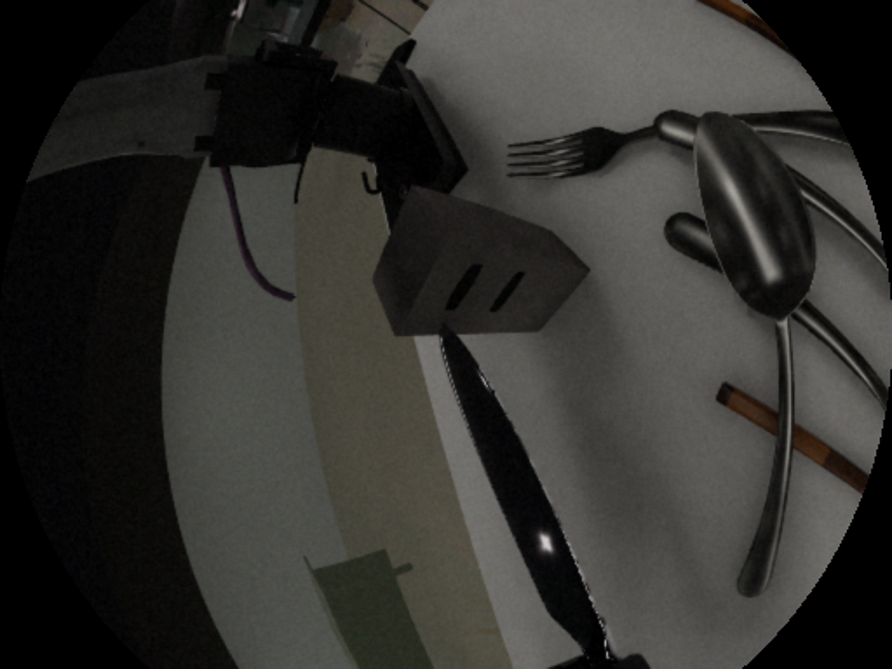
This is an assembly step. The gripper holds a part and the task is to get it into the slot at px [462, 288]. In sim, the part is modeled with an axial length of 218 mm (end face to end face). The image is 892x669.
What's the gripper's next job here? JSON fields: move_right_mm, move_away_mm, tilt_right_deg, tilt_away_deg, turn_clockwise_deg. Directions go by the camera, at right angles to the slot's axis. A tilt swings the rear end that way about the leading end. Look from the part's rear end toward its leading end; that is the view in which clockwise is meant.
{"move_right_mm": 12.7, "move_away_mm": -4.8, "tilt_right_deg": 3, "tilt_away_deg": 4, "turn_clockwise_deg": 0}
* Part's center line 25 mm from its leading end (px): [469, 385]
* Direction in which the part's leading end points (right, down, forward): [-0.35, -0.74, 0.57]
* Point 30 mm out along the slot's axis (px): [508, 358]
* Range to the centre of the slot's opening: 10.5 cm
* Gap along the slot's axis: 5.2 mm
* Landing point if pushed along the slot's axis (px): [435, 314]
